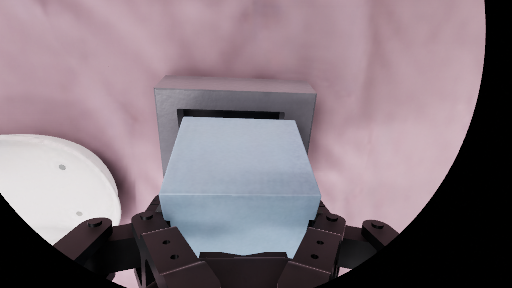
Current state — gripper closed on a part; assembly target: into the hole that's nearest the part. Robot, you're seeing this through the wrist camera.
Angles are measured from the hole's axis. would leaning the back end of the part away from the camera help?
no
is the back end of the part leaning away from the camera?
yes
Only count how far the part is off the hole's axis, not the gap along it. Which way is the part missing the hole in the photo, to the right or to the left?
It's missing it to the right.
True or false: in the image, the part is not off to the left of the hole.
True
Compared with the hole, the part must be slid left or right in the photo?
Left
